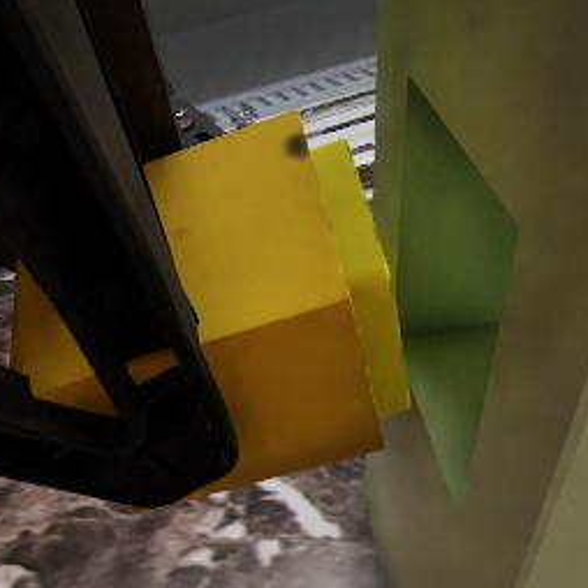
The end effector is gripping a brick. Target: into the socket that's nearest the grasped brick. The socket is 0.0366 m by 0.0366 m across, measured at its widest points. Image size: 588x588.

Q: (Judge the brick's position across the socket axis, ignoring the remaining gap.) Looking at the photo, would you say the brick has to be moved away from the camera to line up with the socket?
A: No
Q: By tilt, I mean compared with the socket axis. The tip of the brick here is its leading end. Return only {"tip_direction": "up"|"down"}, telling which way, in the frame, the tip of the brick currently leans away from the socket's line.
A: {"tip_direction": "up"}
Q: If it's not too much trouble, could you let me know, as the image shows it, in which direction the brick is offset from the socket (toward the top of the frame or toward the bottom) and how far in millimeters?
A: Toward the top of the frame, 3 mm
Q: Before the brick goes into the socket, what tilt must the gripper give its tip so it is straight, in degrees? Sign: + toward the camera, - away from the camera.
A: -7°
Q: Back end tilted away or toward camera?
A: away
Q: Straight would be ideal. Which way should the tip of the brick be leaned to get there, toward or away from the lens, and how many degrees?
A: Away from the lens, 7°
